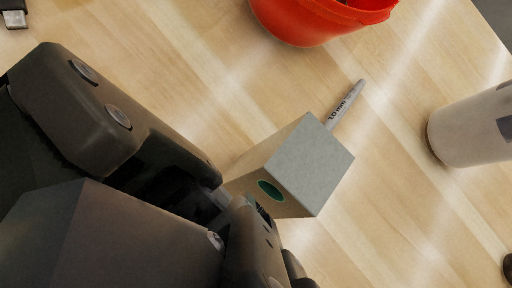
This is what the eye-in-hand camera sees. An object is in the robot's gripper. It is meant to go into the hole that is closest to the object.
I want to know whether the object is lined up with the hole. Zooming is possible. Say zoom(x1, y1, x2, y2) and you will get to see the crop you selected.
zoom(210, 140, 310, 240)
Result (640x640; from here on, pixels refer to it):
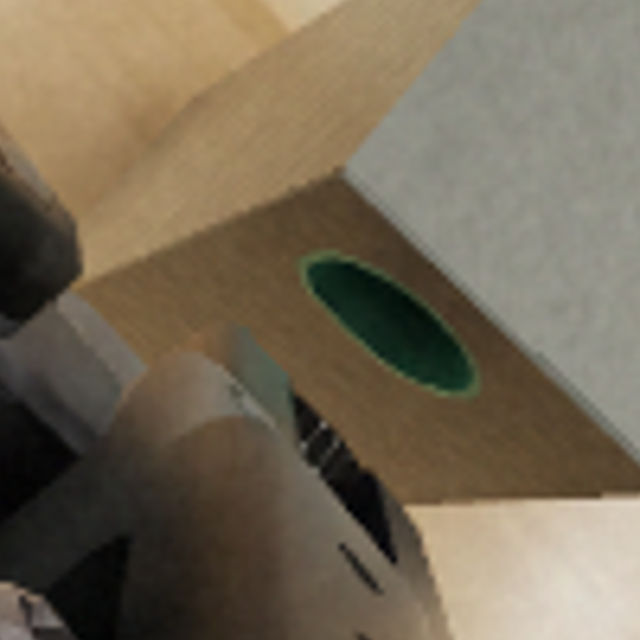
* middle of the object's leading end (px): [308, 431]
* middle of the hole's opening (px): [387, 323]
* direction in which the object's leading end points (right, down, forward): [0.70, -0.61, 0.38]
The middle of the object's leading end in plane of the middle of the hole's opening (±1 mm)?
no
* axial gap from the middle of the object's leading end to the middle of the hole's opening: 10.6 mm
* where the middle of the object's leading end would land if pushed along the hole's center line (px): [390, 326]
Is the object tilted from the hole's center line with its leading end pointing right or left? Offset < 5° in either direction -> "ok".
right
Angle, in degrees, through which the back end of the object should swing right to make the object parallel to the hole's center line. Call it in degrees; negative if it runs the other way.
7
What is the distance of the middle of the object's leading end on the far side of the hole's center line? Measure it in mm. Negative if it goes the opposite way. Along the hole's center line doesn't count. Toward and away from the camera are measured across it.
0.0
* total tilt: 7°
